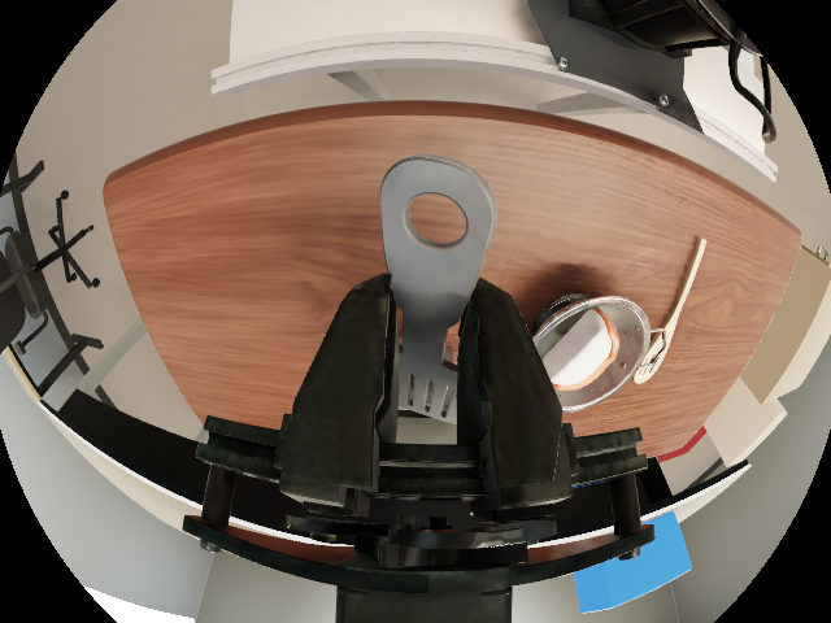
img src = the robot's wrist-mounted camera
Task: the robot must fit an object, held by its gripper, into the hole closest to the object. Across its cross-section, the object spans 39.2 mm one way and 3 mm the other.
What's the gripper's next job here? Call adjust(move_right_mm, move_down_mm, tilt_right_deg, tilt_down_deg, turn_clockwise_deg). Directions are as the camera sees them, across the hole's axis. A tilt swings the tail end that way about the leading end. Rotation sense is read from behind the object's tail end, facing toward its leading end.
adjust(-7.1, -0.9, -2, 19, -20)

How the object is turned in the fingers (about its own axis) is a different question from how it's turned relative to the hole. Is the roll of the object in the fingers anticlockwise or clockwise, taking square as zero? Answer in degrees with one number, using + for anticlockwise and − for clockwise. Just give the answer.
-20
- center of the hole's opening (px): [402, 410]
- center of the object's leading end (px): [418, 411]
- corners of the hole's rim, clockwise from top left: [356, 400], [450, 404], [450, 418], [355, 414]
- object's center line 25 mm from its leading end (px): [421, 381]
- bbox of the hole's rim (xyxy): [355, 400, 450, 418]
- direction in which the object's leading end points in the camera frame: [-0.03, 0.69, 0.72]
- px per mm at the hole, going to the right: 2.3

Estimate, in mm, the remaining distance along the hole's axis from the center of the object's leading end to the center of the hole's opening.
Hard to tell when looking along the axis: about 0 to 11 mm. A look from the side would settle it.
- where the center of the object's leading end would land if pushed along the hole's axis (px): [418, 412]
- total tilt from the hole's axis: 19 deg
